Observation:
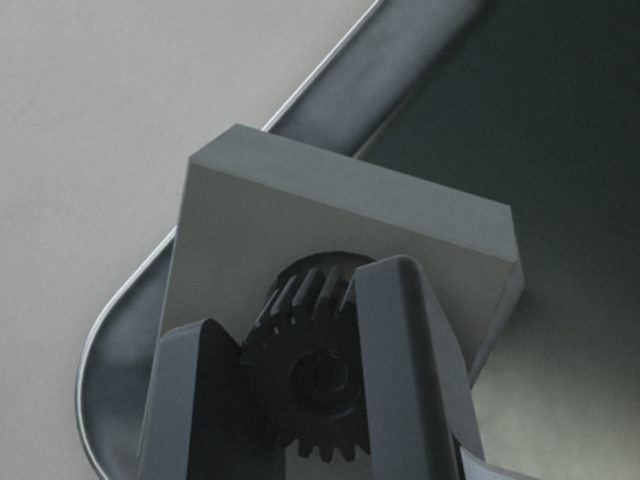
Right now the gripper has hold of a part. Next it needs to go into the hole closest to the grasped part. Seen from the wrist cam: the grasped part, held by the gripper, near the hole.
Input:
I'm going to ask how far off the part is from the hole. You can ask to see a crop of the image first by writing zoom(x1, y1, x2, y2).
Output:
zoom(170, 120, 530, 480)
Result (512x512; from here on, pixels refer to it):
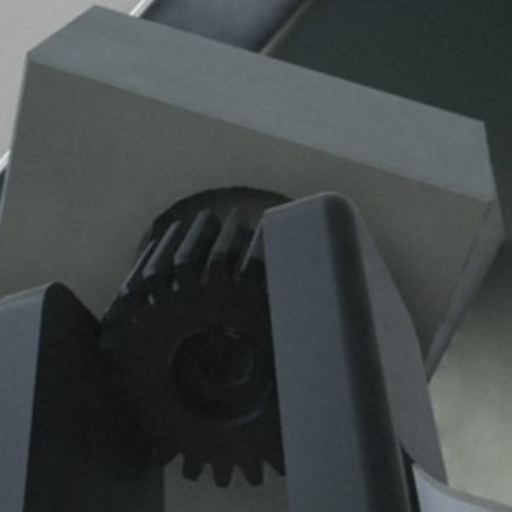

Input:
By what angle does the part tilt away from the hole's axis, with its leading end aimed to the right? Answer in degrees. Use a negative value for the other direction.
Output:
-0.1

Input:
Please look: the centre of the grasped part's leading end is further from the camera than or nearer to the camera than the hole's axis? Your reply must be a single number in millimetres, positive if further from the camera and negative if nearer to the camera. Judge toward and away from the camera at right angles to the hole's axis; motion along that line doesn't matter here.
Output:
-2

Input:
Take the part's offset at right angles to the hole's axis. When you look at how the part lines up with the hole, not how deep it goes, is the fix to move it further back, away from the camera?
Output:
Yes

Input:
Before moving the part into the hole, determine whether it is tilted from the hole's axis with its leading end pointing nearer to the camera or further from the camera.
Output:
Further

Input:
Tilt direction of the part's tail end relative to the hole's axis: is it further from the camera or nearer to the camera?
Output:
Nearer

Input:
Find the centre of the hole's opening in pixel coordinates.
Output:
(245, 296)

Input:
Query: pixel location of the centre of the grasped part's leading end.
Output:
(241, 315)

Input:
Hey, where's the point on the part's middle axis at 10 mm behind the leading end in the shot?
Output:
(224, 366)

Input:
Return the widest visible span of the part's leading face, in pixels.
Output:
232 px

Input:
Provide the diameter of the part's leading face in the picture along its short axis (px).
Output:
209 px

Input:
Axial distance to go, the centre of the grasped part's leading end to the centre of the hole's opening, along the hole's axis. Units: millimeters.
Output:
6 mm

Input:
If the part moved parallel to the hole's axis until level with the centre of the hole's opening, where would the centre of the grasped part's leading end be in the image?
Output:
(252, 284)

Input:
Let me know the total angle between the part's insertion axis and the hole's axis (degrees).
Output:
5.1°
